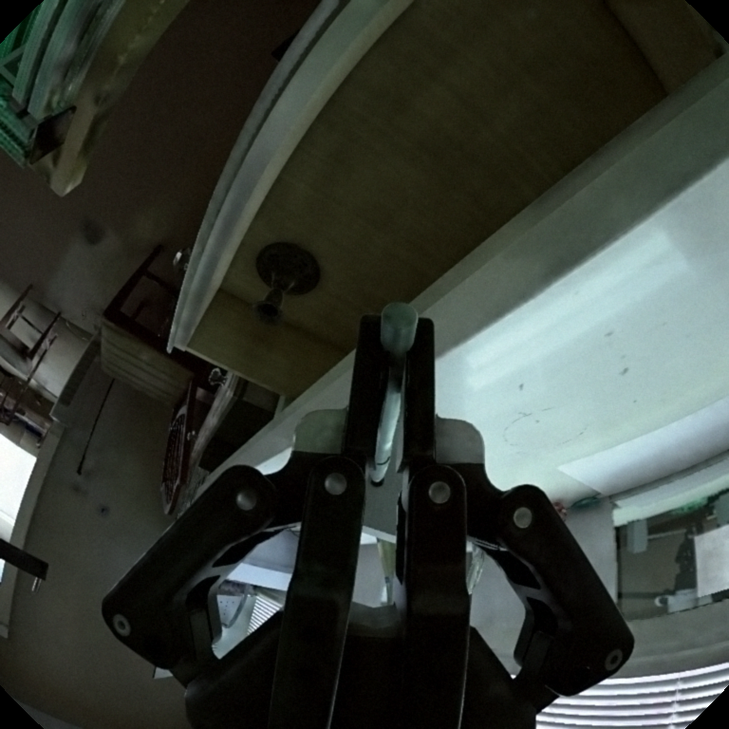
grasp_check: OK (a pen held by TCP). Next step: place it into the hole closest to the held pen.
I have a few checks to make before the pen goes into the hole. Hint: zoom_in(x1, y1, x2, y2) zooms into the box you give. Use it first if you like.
zoom_in(320, 440, 420, 540)
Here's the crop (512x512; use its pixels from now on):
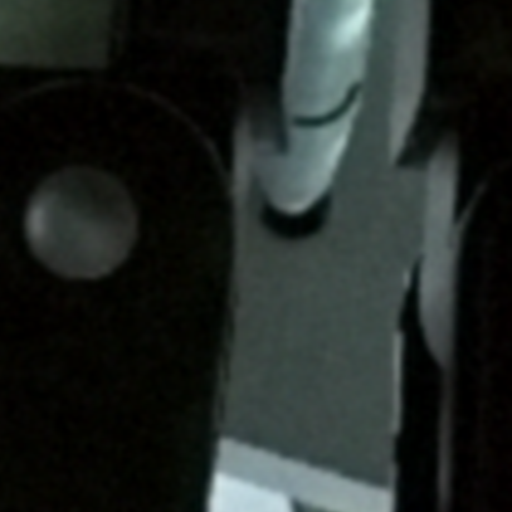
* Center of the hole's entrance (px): (293, 203)
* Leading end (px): (291, 189)
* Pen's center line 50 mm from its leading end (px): (308, 79)
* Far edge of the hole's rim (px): (299, 167)
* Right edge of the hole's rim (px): (331, 209)
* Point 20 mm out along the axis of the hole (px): (301, 158)
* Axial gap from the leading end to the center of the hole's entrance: 0.0155 m
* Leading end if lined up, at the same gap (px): (299, 169)
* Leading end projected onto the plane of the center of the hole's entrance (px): (285, 222)
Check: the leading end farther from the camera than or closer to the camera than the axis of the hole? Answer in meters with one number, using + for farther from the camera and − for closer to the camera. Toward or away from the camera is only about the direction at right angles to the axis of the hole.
-0.0029
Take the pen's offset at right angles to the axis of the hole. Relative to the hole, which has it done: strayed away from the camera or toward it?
toward
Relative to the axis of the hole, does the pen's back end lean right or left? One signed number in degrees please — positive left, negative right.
0
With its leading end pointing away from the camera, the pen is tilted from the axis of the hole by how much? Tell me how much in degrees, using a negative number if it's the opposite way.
4
